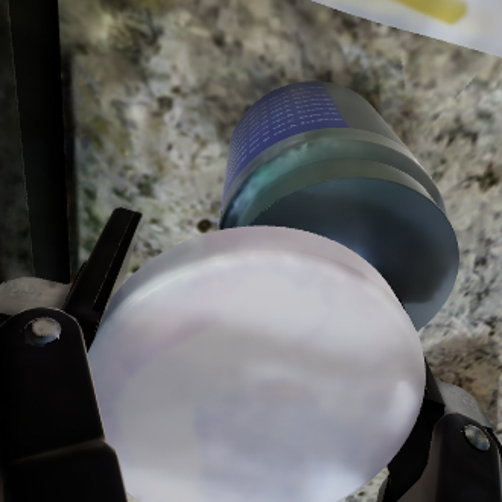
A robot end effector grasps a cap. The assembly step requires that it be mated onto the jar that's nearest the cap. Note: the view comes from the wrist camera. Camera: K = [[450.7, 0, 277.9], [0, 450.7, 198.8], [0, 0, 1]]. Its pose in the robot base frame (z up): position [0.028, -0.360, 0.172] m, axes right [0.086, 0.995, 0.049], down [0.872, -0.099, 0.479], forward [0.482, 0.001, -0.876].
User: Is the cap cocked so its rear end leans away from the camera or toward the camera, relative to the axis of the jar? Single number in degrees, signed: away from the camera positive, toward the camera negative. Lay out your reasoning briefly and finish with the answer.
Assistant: Leading end at (254, 367)
10 mm back along its center line: (257, 402)
If it were straight, that would be at (254, 408)
The difference has a component of 5.3 px toward the camera
At about 3.45 px/mm, that's 5.3 / 3.45 = 1.5 mm
Its rear end leans asin(1.5 / 10) = 9° that way, so its leading end points away from the camera
Final answer: -9
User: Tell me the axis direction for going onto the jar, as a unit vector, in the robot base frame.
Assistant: [0.00, 0.00, -1.00]
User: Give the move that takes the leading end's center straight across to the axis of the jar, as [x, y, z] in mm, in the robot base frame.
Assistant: [-2.2, 23.1, 0.0]
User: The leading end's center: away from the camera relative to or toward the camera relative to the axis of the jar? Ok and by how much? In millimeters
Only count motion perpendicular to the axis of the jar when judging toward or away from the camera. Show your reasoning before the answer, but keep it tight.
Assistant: Leading end at (254, 367), jar at (343, 280)
Gap along the axis ≈ 22.5 mm
Pushed straight on, it lands at (254, 296)
Its miss has a component of 3.8 px away from the camera
Scale that way ≈ 3.05 px/mm
Offset = 3.8 / 3.05 = 1.2 mm
Final answer: away, 1.2 mm
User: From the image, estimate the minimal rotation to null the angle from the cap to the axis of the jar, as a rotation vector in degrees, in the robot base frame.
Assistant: [4, 9, 0]
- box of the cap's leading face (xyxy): [91, 224, 405, 481]
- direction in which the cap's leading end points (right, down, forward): [-0.11, -0.33, 0.94]
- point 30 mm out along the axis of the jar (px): (370, 378)
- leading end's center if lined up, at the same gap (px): (362, 349)
